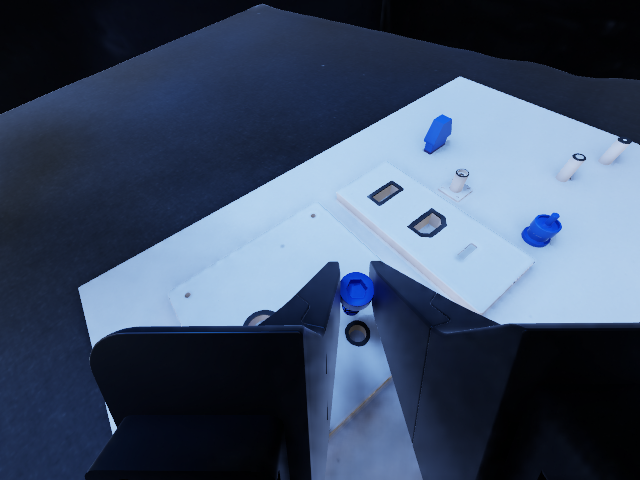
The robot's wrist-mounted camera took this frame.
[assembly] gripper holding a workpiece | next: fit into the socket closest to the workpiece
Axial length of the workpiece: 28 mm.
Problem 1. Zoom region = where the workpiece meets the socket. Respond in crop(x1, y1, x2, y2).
crop(300, 240, 410, 350)
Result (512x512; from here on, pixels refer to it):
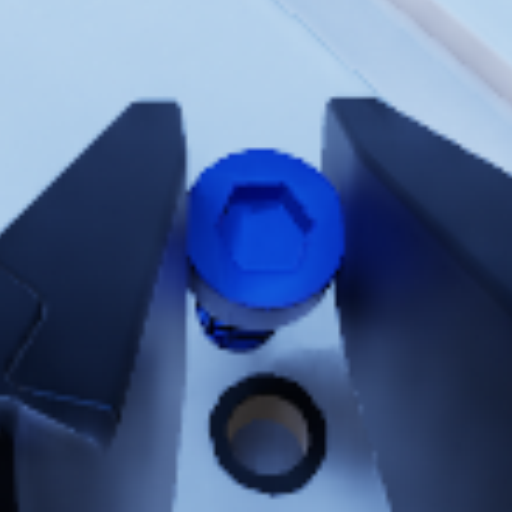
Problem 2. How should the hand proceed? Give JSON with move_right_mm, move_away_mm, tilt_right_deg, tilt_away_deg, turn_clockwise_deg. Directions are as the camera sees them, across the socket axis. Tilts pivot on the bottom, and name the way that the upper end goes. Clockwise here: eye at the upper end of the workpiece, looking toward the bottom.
{"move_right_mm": 3.8, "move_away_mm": -5.0, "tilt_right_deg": -3, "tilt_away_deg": 8, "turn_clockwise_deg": 0}
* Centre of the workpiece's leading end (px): (238, 309)
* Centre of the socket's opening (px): (267, 433)
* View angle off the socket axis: 17 deg
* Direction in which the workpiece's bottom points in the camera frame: [0.04, 0.45, 0.89]
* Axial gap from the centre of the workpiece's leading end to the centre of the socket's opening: 21.8 mm
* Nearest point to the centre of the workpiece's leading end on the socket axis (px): (274, 363)
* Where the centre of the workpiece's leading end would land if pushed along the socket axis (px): (235, 384)
